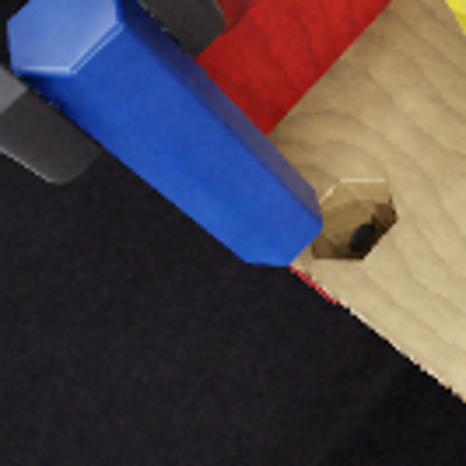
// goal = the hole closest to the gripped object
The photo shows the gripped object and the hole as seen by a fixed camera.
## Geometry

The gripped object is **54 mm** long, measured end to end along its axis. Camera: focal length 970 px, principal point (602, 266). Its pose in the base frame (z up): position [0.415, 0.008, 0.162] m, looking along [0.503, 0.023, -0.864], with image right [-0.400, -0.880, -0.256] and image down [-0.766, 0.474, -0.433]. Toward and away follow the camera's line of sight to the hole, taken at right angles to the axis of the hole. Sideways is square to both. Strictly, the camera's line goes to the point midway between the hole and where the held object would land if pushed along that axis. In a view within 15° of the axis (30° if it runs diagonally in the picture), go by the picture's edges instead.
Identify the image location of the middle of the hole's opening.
(349, 220)
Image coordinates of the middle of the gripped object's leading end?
(281, 226)
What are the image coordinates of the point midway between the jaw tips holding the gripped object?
(113, 68)
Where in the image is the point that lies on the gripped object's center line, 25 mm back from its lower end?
(198, 148)
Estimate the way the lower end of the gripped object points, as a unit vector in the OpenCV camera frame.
[0.18, 0.41, 0.89]
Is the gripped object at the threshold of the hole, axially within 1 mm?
No
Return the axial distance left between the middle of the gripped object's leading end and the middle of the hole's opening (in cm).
0.70
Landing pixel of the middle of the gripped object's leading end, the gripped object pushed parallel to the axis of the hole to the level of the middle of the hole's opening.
(302, 244)
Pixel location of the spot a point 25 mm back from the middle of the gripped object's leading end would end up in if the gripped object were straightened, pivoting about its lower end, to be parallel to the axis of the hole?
(187, 145)
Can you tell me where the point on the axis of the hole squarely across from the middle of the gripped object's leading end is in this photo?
(329, 200)
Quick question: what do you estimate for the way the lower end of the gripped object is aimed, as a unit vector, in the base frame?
[0.06, 0.05, -1.00]
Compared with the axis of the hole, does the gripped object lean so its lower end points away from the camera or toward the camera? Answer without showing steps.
Away
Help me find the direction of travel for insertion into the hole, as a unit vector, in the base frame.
[0.00, 0.00, -1.00]
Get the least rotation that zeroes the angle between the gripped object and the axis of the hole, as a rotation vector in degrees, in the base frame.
[-3, 3, 0]
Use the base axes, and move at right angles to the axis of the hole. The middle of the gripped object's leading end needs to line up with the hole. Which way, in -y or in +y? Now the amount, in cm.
0.93 cm -y
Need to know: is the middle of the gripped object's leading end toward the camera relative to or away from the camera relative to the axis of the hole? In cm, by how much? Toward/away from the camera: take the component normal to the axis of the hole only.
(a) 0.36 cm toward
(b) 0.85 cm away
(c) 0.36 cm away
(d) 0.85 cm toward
c
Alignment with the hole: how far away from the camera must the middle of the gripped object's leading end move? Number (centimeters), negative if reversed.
-0.36
